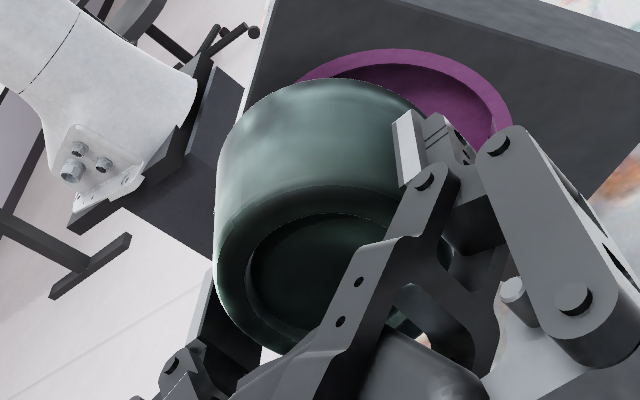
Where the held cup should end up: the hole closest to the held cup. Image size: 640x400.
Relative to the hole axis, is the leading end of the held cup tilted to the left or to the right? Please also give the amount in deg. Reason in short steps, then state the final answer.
Leading end at [333, 187]
50 mm back along its center line: [332, 286]
If it were straight, that would be at [329, 315]
The difference has a component of 4.9 px to the right
At about 3.64 px/mm, that's 4.9 / 3.64 = 1.3 mm
Its rear end leans asin(1.3 / 50) = 1° that way, so its leading end points to the left
Answer: 1 degree left

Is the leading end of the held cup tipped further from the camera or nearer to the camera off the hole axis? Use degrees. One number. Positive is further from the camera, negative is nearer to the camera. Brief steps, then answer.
If it were straight, the held cup would be seen about 46° from end-on
It's seen about 32° from end-on
Its rear end leans 46 - 32 = 14° nearer to the camera, so its leading end points further from the camera
Answer: 14

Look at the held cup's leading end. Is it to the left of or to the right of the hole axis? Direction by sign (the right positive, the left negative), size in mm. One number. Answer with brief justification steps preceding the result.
Leading end at [333, 187], hole at [387, 153]
Gap along the axis ≈ 26.5 mm
Pushed straight in, it lands at [335, 133]
Its miss has a component of 51.3 px to the left
Scale that way ≈ 2.76 px/mm
Offset = 51.3 / 2.76 = 18.6 mm
Answer: -18.6

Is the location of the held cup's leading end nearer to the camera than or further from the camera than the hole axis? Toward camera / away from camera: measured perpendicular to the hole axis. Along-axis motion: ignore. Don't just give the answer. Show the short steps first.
Leading end at [333, 187], hole at [387, 153]
Gap along the axis ≈ 26.5 mm
Pushed straight in, it lands at [335, 133]
Its miss has a component of 19.8 px nearer to the camera
Scale that way ≈ 2.05 px/mm
Offset = 19.8 / 2.05 = 9.7 mm
Answer: nearer

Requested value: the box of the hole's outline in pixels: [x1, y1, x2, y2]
[279, 63, 497, 224]

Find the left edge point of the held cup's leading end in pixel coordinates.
[217, 189]

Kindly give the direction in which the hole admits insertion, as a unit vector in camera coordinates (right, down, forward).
[0.04, -0.73, 0.68]
